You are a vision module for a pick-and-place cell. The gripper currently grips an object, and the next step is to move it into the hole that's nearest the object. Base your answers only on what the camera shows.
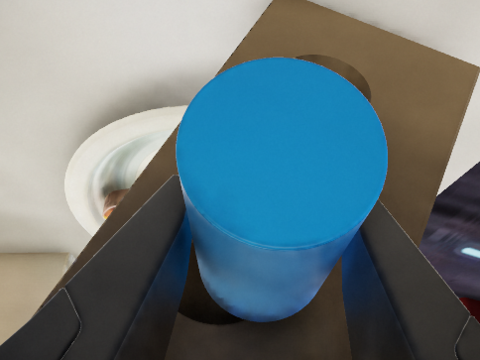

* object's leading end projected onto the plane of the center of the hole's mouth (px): (260, 269)

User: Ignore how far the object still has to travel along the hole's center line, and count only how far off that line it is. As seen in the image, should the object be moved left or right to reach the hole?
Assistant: Left
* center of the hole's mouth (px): (219, 264)

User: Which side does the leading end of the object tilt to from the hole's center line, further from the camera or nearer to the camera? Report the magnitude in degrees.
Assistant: 14 degrees further

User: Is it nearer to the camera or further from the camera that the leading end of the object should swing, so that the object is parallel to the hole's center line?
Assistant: nearer

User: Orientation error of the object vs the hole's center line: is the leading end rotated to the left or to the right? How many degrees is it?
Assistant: 1 degree right
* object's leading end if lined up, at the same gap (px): (220, 253)
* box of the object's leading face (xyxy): [199, 199, 325, 322]
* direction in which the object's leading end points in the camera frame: [-0.09, 0.34, 0.94]
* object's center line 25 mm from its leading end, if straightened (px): (275, 196)
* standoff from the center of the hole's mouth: 6 mm
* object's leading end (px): (262, 258)
